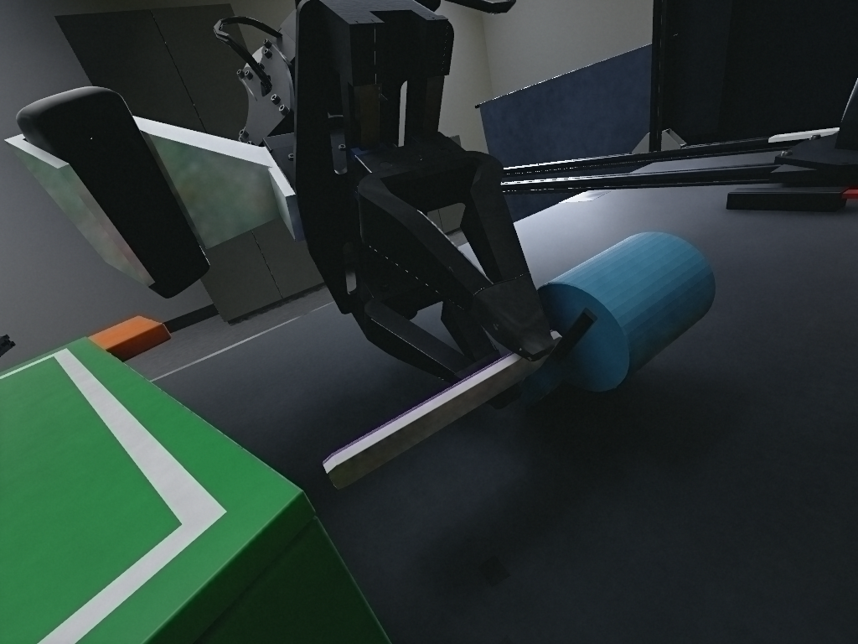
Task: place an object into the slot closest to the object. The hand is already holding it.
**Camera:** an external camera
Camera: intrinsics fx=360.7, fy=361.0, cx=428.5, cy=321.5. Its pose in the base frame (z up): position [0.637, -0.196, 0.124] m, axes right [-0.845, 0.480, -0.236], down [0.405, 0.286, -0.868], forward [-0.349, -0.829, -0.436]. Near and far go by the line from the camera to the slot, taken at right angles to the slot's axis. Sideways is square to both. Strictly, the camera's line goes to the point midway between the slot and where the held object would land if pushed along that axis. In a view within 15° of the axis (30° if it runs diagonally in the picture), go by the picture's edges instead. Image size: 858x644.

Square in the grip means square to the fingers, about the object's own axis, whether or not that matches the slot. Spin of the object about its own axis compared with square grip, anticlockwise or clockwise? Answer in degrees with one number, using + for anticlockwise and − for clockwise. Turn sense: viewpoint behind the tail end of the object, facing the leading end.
-1.0

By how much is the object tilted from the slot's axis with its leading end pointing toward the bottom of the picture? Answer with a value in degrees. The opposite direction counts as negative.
+2.6

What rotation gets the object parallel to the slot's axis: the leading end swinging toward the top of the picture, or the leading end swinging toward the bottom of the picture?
up

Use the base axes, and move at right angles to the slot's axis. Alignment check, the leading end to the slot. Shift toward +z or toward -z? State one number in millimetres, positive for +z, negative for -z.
+3

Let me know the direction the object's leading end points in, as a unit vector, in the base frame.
[-1.00, -0.02, -0.02]

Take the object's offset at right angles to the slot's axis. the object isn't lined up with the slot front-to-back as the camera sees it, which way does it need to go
forward, toward the camera

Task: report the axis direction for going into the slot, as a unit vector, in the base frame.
[-1.00, -0.06, 0.00]

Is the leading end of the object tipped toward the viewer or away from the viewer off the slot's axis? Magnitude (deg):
toward, 1.3 deg
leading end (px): [547, 349]
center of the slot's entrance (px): [571, 338]
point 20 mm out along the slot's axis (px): [532, 365]
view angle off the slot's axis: 49.2 deg
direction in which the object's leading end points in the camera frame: [0.84, -0.39, 0.37]
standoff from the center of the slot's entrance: 7 mm
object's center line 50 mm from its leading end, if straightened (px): [437, 422]
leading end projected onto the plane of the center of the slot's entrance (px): [560, 340]
